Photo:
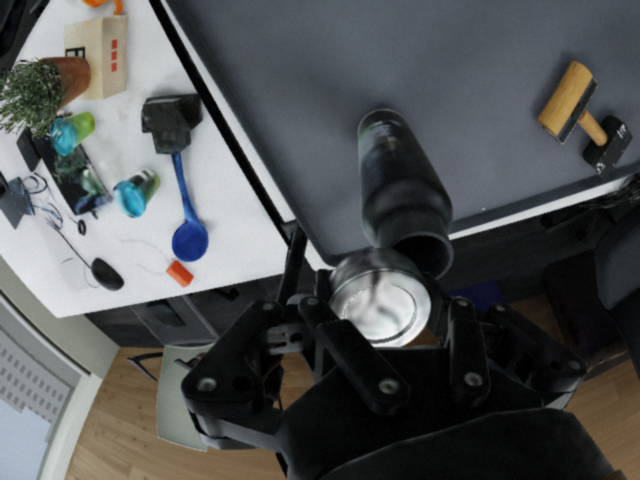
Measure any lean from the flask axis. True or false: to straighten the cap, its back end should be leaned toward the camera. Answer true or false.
false
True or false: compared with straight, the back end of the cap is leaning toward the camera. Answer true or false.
true
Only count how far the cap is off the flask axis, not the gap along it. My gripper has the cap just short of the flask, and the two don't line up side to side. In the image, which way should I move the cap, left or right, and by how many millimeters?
Right, 28 mm
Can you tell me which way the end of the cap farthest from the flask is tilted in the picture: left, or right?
Right
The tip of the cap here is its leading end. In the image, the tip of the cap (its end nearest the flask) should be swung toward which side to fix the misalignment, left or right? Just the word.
right
